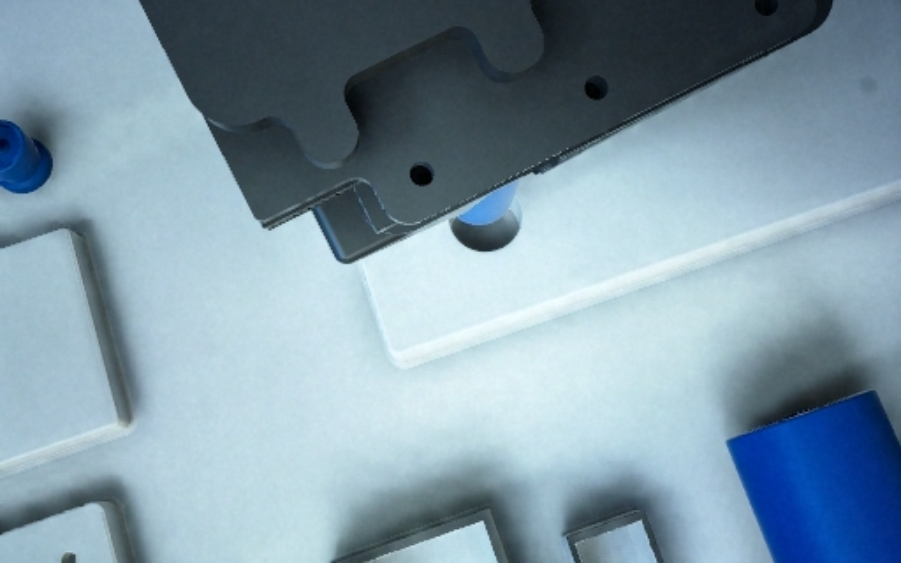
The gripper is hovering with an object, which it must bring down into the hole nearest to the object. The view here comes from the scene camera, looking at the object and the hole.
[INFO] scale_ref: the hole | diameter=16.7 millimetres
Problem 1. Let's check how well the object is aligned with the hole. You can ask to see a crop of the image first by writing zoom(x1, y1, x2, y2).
zoom(410, 110, 590, 290)
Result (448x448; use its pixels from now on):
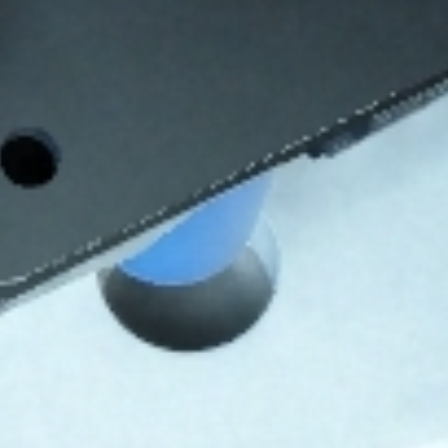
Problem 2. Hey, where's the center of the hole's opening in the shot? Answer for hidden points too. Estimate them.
(187, 263)
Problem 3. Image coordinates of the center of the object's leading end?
(171, 198)
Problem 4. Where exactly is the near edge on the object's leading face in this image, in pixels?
(172, 286)
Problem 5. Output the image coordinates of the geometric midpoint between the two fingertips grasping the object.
(182, 138)
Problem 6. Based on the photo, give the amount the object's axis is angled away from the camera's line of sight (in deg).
13
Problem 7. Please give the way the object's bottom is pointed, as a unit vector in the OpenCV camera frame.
[-0.01, 0.14, 0.99]
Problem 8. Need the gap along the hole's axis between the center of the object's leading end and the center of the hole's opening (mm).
8.0
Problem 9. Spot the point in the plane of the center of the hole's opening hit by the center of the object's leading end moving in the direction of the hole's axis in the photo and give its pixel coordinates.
(172, 225)
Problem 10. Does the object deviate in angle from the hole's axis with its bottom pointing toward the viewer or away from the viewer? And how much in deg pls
5 degrees away
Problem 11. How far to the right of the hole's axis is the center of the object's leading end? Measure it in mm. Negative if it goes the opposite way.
-1.4
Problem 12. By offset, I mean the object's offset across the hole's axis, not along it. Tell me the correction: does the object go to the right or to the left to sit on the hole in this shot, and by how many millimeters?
To the right, 1.4 millimeters
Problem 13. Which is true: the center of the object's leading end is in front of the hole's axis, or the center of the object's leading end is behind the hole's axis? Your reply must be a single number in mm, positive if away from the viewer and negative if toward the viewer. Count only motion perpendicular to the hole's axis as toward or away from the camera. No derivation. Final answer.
3.7
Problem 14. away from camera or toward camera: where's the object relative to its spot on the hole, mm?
away from camera, 3.7 mm
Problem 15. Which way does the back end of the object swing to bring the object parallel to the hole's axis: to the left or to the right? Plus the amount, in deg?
3 degrees left
